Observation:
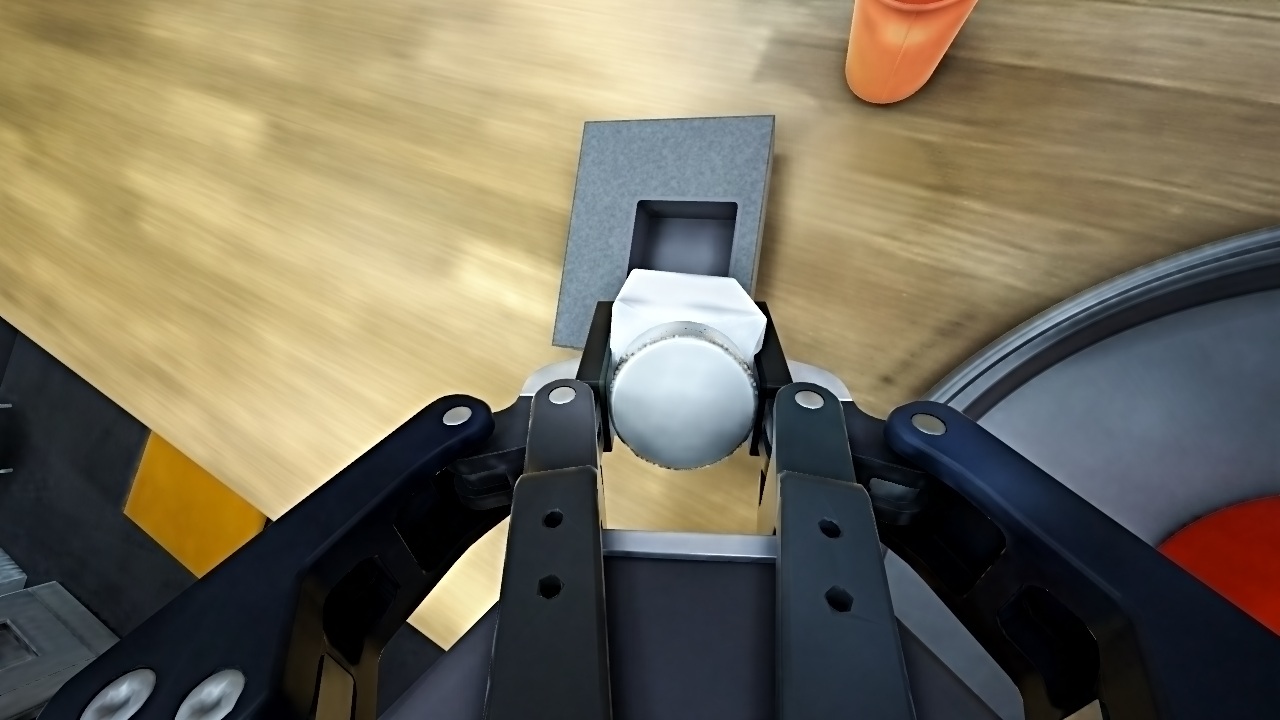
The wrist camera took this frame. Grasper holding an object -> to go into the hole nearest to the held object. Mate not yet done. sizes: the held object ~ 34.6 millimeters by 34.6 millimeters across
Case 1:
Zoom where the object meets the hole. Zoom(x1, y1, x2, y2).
zoom(370, 170, 820, 620)
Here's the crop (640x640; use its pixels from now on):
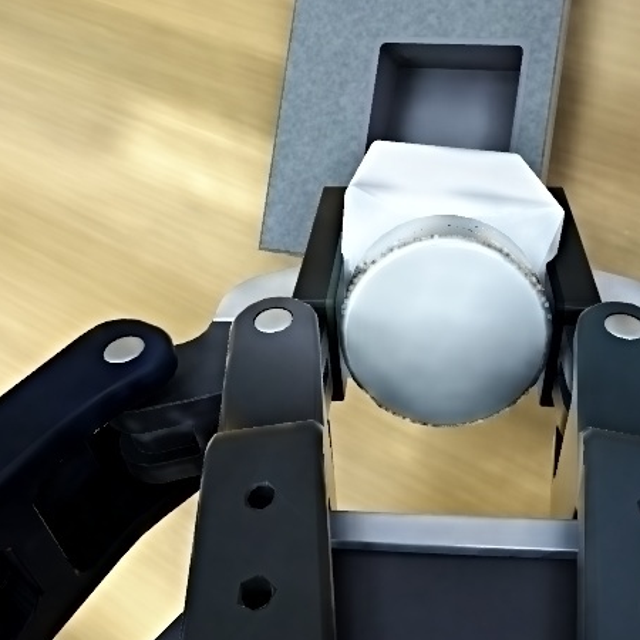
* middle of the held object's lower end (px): [438, 218]
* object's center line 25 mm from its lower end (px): [439, 251]
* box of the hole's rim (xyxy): [360, 42, 524, 195]
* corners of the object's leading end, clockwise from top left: [372, 139], [521, 153], [499, 291], [361, 277]
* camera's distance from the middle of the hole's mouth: 17.5 cm
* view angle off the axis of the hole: 21°
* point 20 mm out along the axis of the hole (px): [423, 91]
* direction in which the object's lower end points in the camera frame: [0.07, -0.35, 0.93]
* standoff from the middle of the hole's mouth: 19.6 mm
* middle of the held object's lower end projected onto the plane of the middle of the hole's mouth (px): [452, 228]
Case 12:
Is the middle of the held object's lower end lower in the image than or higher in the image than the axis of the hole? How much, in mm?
31.5 mm lower
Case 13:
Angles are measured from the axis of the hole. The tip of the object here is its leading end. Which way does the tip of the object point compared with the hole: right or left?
Left
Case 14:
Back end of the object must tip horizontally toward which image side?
Left
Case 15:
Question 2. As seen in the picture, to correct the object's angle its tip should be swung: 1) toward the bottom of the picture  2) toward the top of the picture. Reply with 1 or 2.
1
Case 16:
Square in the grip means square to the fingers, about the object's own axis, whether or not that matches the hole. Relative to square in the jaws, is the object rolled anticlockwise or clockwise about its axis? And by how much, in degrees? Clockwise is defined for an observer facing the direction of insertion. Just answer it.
6° clockwise
